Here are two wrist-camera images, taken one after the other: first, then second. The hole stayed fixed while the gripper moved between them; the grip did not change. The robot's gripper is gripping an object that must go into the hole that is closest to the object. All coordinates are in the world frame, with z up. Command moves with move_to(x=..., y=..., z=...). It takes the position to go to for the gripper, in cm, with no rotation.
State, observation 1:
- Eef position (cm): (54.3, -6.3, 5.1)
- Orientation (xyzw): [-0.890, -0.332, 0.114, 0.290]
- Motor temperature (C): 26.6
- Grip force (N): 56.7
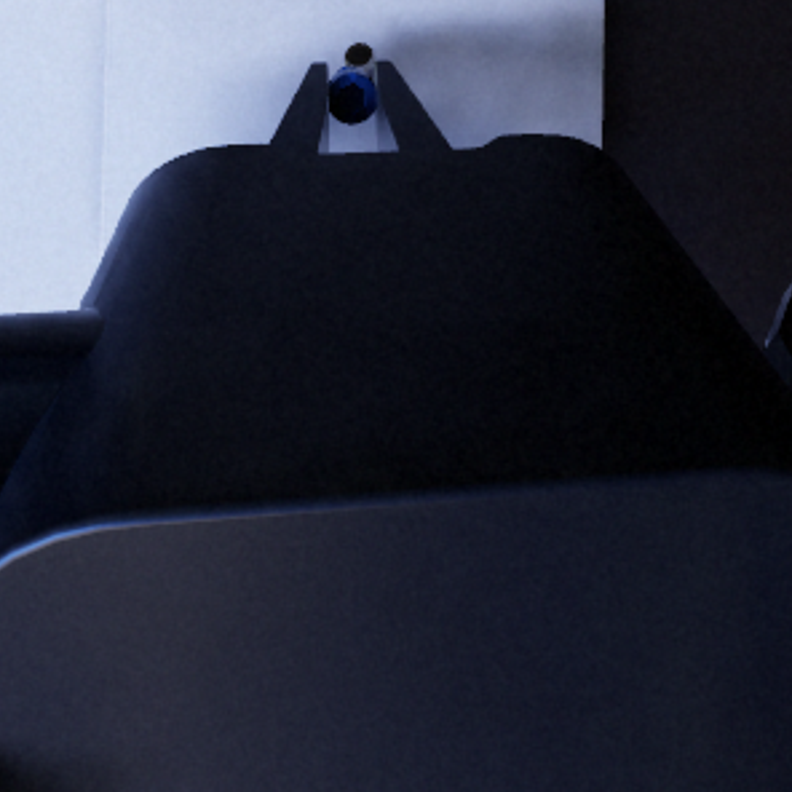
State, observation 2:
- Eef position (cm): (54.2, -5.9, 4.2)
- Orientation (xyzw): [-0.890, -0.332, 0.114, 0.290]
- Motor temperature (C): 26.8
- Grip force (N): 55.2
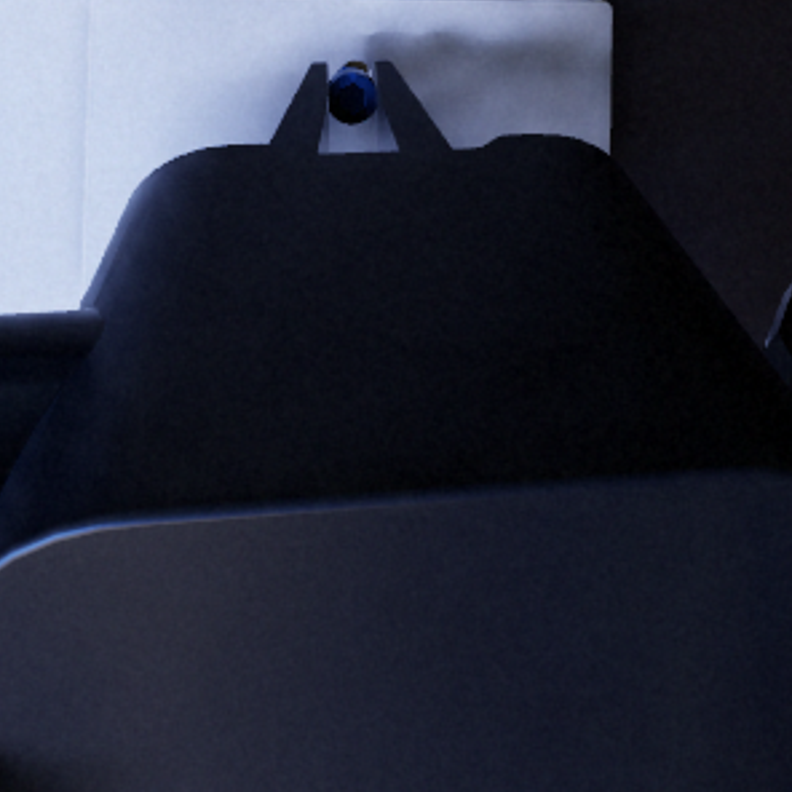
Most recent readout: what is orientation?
[-0.890, -0.332, 0.114, 0.290]
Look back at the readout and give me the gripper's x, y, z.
(54.2, -5.9, 4.2)
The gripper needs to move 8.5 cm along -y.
move_to(x=54.2, y=-14.4, z=4.2)
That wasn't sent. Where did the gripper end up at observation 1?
(54.3, -6.3, 5.1)
